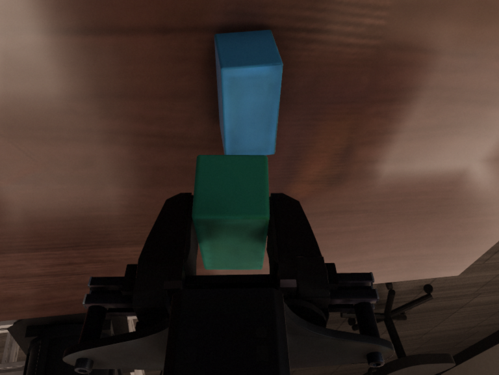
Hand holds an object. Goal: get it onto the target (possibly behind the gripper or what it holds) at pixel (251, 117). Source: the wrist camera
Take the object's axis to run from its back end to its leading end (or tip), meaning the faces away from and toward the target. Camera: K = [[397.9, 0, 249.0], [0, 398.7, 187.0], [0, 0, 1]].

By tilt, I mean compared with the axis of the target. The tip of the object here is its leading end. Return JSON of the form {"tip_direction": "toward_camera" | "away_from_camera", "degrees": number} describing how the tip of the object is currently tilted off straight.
{"tip_direction": "toward_camera", "degrees": 7}

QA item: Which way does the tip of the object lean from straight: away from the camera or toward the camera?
The tip leans 7° toward the camera.

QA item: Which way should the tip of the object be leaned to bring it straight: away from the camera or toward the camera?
The tip should be leaned 7° away from the camera.

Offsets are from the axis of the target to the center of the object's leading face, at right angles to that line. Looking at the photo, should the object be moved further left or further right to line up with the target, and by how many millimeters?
Further right, 16 mm

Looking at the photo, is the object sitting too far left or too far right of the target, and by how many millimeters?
Too far left, 16 mm

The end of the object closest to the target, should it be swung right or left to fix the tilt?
It should be swung left.

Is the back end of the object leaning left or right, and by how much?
Left, 10°

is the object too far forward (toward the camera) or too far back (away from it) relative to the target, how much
too far back, 11 mm

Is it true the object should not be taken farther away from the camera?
Yes
